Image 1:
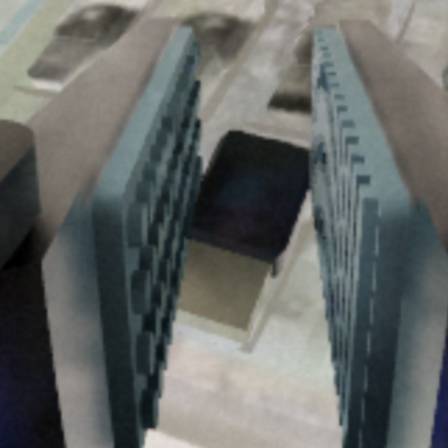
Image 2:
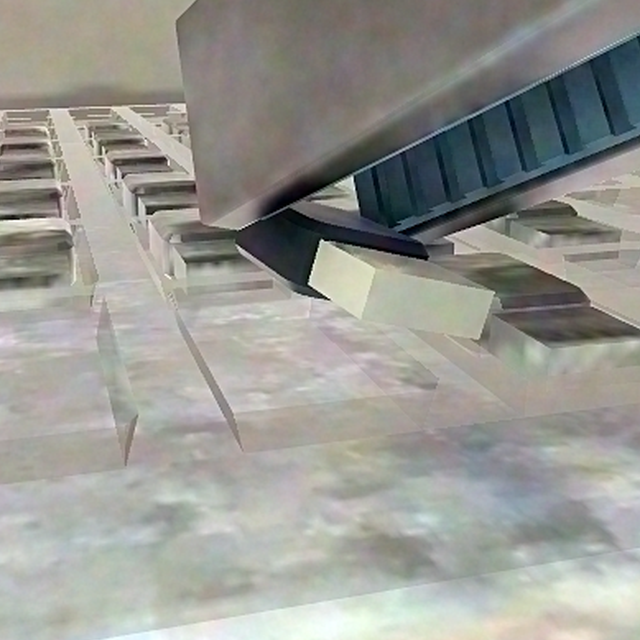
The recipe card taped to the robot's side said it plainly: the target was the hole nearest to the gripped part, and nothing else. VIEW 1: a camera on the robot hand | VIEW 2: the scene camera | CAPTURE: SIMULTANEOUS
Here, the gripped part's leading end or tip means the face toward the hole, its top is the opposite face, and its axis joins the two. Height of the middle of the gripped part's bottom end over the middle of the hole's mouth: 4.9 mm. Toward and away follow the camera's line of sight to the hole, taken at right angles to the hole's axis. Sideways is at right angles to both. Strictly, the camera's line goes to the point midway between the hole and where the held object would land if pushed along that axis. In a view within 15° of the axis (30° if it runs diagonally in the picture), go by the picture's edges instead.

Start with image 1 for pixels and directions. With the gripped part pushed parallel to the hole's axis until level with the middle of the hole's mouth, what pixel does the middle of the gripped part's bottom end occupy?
[250, 263]
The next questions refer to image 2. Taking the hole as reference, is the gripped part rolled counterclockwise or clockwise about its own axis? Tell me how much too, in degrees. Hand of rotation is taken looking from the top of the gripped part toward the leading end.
counterclockwise, 6°
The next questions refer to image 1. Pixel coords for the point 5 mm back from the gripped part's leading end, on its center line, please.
[239, 226]
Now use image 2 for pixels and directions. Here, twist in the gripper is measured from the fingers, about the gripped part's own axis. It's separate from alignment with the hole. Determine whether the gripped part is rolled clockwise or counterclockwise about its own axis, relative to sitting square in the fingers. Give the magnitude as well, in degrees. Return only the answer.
clockwise, 18°
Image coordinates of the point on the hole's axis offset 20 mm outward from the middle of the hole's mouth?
[284, 141]
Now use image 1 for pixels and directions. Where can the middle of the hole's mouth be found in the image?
[235, 234]
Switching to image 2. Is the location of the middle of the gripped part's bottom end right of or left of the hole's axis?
right
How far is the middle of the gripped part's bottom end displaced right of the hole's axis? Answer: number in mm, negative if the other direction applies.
5.5
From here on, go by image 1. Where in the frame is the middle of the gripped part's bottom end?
[240, 244]
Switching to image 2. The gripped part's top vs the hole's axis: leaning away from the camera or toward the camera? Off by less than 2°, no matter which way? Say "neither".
away
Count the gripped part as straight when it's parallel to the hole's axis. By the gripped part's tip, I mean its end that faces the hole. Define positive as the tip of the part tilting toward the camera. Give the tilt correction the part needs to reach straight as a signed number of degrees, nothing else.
-7
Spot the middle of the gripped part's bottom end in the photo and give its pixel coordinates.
[337, 293]
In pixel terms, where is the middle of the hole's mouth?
[282, 329]
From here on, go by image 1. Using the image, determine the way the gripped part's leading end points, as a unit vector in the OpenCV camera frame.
[-0.01, 0.52, 0.85]
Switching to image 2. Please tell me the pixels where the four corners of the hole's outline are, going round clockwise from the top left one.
[165, 288], [314, 276], [449, 387], [233, 412]
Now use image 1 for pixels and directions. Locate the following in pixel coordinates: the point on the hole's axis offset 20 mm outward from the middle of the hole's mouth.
[191, 147]
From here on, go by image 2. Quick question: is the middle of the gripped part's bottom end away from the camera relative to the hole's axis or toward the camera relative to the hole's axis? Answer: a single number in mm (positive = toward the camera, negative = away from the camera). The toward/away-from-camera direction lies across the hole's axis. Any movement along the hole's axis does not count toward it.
2.4
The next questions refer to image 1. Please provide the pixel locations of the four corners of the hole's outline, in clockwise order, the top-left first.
[229, 137], [339, 157], [244, 352], [128, 315]
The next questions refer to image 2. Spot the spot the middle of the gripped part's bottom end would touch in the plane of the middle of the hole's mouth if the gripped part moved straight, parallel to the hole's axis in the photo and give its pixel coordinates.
[335, 339]
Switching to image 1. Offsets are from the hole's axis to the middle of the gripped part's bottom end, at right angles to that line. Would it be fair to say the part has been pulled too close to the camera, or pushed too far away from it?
pulled
